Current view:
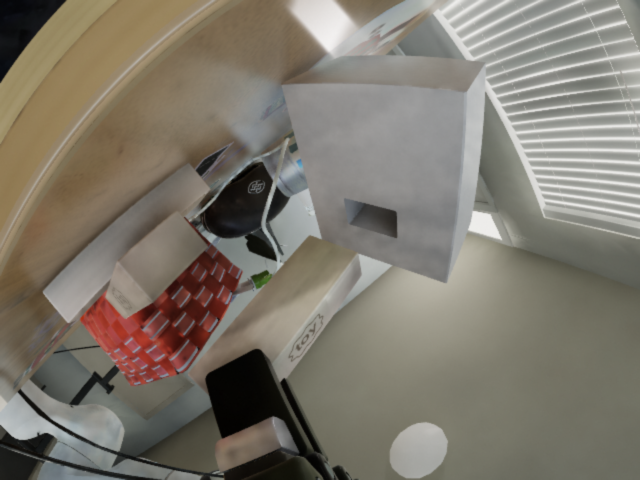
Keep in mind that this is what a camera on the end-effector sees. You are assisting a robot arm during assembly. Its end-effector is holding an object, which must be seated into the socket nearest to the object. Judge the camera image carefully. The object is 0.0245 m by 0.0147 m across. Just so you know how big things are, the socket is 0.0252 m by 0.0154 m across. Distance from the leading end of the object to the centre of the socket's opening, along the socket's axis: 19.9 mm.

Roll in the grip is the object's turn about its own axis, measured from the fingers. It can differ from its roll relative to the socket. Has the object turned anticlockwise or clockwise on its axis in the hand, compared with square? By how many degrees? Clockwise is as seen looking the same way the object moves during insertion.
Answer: 5° clockwise
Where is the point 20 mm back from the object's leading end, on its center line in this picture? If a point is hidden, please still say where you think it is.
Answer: (308, 289)
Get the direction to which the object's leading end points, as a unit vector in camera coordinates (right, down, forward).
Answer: [0.56, -0.66, 0.50]
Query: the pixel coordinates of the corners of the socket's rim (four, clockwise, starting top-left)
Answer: (343, 197), (396, 211), (397, 238), (348, 224)
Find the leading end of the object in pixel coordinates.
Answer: (335, 254)
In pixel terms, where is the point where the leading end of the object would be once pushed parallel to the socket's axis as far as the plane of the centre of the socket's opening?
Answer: (358, 225)
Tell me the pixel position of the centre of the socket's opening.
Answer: (370, 218)
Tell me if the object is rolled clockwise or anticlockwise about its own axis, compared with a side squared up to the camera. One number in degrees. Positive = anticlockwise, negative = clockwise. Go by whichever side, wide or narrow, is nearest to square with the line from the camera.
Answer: 32
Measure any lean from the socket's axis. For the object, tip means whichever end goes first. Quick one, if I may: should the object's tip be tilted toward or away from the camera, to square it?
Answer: Away
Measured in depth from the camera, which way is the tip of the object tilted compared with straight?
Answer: Toward the camera
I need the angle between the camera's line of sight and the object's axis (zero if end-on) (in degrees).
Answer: 60
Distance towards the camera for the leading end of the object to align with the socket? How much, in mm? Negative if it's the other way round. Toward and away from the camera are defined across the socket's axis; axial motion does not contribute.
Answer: 9
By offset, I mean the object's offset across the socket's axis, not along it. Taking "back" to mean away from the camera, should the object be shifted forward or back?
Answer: forward
